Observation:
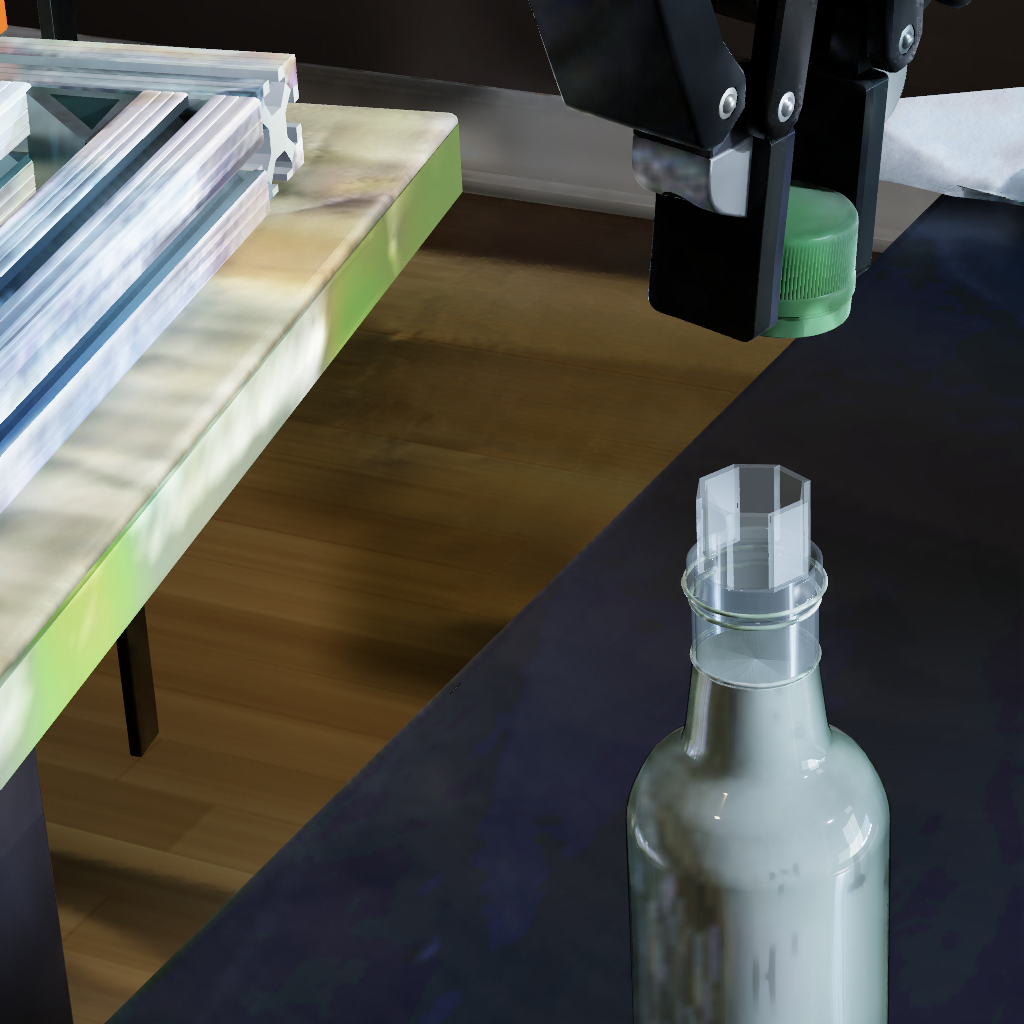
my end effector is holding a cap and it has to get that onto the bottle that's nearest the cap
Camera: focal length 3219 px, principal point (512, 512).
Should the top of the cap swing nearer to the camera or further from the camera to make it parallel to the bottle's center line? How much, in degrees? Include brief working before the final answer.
Lower end at (777, 305)
10 mm back along its center line: (781, 252)
If it were straight, that would be at (776, 252)
The difference has a component of 0.8 px nearer to the camera
At about 2.38 px/mm, that's 0.8 / 2.38 = 0.3 mm
Its top leans asin(0.3 / 10) = 2° that way, so its lower end points further from the camera
Answer: 2 degrees further
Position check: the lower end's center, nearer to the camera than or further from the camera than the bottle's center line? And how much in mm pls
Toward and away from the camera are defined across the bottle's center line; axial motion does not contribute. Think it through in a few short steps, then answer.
Lower end at (777, 305), bottle at (753, 490)
Gap along the axis ≈ 30.1 mm
Pushed straight on, it lands at (778, 461)
Its miss has a component of 28.7 px further from the camera
Scale that way ≈ 2.67 px/mm
Offset = 28.7 / 2.67 = 10.7 mm
Answer: 10.7 mm further
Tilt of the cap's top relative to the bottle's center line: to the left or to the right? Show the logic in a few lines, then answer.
Lower end at (777, 305)
10 mm back along its center line: (781, 252)
If it were straight, that would be at (776, 252)
The difference has a component of 4.4 px to the right
At about 5.89 px/mm, that's 4.4 / 5.89 = 0.7 mm
Its top leans asin(0.7 / 10) = 4° that way, so its lower end points to the left
Answer: right
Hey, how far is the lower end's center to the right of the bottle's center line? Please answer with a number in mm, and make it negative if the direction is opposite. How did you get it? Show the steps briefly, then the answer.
Lower end at (777, 305), bottle at (753, 490)
Gap along the axis ≈ 30.1 mm
Pushed straight on, it lands at (778, 461)
Its miss has a component of 25.6 px to the right
Scale that way ≈ 5.74 px/mm
Offset = 25.6 / 5.74 = 4.5 mm
Answer: 4.5
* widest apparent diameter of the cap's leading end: 145 px
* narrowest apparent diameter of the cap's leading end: 65 px
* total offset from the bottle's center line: 11.7 mm
